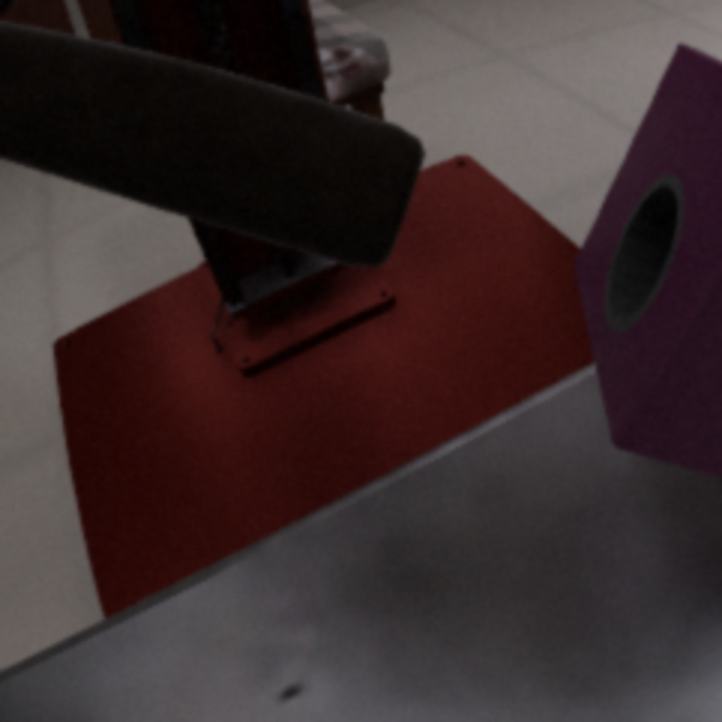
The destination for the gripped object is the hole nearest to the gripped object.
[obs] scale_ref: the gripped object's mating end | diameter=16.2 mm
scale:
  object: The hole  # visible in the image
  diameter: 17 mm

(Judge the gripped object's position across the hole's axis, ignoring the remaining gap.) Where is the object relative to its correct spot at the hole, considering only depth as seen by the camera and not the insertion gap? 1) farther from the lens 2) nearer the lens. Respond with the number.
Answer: 2
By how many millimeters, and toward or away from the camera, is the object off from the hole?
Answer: 3.6 mm toward the camera.
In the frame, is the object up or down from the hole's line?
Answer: It's down from the line in the frame.
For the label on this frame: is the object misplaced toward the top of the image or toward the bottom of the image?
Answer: Bottom
